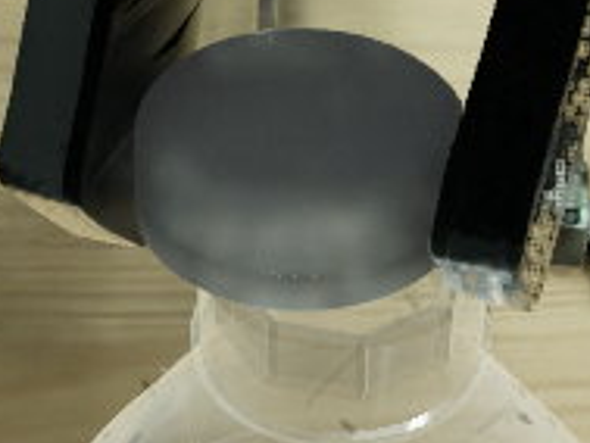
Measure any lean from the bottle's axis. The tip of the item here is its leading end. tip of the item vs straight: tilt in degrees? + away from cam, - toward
-1.7°

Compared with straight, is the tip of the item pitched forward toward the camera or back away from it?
The tip is pitched forward toward the camera.

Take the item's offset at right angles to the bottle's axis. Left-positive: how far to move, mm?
-3.4 mm

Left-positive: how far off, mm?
3.4 mm

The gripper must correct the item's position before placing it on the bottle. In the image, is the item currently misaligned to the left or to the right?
To the left
